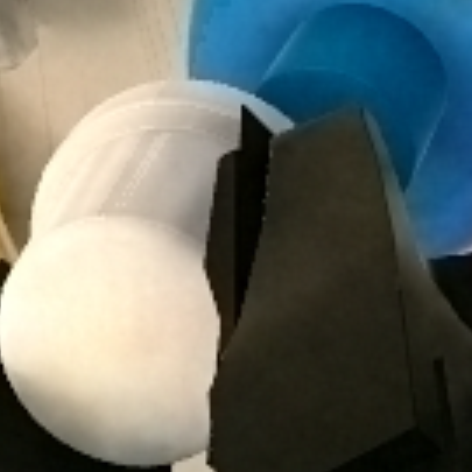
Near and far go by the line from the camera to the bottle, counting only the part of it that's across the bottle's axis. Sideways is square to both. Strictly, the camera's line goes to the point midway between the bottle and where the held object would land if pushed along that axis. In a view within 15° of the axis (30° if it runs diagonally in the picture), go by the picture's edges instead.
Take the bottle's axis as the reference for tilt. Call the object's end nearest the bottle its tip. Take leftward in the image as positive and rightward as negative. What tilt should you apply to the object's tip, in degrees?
-2°

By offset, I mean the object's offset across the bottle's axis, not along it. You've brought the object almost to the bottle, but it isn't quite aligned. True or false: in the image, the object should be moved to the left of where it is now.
False

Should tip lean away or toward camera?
toward

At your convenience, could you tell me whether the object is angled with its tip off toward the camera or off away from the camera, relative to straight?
Away

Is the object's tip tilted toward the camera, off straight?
No.

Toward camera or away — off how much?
6.9 mm away from the camera.

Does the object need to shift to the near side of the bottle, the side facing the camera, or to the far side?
near
